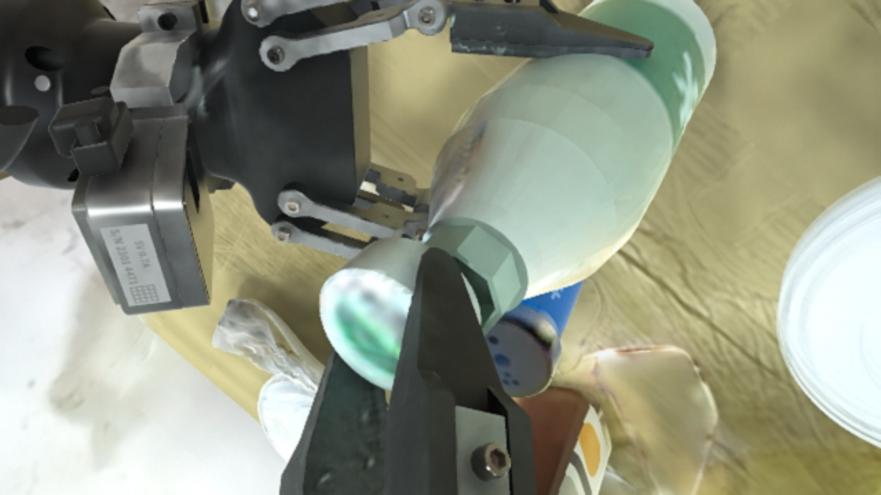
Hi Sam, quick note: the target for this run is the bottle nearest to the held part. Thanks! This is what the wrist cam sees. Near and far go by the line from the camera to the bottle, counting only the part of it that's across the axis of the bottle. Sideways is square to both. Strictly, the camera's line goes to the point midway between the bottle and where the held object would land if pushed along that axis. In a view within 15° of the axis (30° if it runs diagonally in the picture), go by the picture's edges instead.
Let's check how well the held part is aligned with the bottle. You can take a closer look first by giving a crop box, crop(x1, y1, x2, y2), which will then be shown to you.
crop(290, 120, 580, 410)
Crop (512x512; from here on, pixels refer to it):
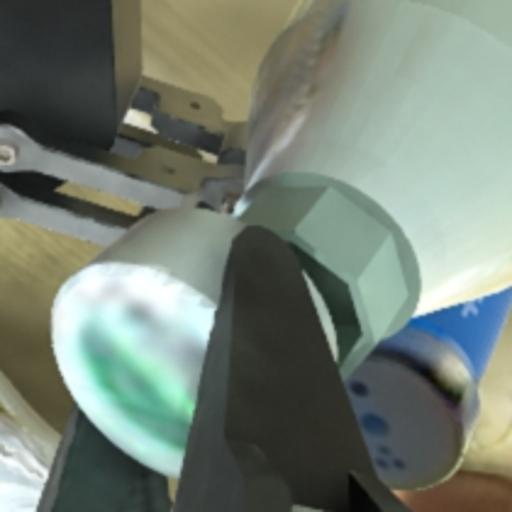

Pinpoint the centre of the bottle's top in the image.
[283, 310]

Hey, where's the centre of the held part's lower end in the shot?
[224, 314]

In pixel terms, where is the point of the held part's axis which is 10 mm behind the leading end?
[180, 362]

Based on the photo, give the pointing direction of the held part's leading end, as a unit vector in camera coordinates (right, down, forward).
[0.48, -0.48, 0.73]

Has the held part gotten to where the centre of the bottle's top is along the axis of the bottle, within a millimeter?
No

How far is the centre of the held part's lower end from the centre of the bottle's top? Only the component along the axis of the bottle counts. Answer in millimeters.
9.5 mm

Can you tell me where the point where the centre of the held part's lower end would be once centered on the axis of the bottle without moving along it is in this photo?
[249, 355]

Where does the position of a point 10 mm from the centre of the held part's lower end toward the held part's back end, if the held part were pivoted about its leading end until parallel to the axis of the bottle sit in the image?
[183, 365]

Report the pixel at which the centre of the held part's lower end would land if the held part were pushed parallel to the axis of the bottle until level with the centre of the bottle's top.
[259, 271]

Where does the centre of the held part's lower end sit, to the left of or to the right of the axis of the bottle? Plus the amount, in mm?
Left, 5.4 mm

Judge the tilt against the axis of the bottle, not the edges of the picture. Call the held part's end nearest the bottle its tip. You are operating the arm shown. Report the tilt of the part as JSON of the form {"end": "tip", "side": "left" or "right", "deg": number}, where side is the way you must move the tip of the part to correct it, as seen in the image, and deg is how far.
{"end": "tip", "side": "left", "deg": 3}

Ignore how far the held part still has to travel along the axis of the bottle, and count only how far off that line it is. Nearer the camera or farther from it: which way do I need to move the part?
Farther from it.

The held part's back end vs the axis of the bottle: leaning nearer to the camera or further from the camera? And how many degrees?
Nearer, 1°

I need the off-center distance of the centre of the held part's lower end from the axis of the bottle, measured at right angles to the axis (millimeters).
6.1 mm
